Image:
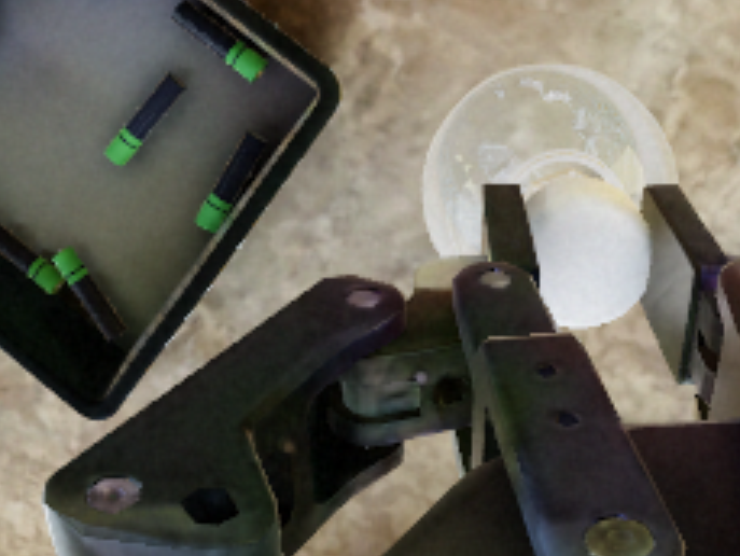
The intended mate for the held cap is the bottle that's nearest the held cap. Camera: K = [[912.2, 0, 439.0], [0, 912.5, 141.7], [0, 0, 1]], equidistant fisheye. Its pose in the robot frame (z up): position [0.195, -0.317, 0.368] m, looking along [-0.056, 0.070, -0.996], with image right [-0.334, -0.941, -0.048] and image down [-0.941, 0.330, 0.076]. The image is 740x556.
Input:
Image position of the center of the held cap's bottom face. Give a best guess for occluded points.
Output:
(576, 243)
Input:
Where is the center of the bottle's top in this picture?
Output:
(570, 226)
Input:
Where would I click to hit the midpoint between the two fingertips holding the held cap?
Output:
(576, 231)
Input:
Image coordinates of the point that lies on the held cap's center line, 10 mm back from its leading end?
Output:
(585, 263)
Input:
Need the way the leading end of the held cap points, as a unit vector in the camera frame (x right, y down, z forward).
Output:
[-0.02, -0.26, 0.97]
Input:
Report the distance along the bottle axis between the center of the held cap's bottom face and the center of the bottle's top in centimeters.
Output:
Hard to tell from nearly end-on: about 0 to 1.1 cm. A look from the side would settle it.
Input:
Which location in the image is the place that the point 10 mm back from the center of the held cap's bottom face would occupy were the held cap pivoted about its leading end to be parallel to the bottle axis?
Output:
(582, 254)
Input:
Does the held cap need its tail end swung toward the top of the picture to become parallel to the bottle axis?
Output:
Yes
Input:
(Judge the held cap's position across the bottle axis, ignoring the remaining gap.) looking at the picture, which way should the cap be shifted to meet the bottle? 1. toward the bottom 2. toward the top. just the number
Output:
2
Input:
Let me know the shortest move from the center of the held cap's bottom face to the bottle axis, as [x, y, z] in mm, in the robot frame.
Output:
[2.4, -0.1, 0.0]
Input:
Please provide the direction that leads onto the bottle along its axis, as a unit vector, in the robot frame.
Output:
[0.00, 0.00, -1.00]
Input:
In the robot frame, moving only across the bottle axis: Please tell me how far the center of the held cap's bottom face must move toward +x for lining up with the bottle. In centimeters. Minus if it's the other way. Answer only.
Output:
0.2
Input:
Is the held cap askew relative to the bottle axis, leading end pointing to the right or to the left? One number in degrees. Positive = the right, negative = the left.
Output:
-4
